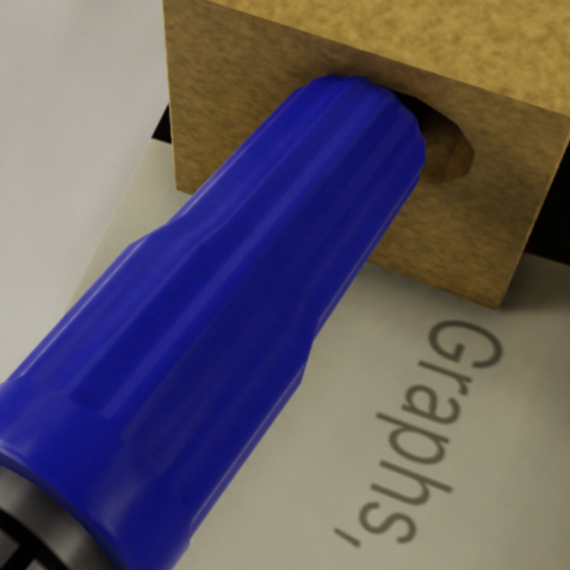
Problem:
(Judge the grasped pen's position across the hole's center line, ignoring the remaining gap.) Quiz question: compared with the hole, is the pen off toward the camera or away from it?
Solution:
Toward it

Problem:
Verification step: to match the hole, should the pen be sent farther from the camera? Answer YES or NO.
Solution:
YES

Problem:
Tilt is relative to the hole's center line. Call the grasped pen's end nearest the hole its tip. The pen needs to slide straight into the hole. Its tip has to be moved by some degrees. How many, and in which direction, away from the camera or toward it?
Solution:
9 degrees, toward the camera.

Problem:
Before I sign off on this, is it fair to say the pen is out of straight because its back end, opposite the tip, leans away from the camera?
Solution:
No

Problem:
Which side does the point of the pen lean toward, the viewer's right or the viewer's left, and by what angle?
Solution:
The viewer's right, 11°

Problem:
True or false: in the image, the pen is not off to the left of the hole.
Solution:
False

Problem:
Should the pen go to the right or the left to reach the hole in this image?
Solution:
The right
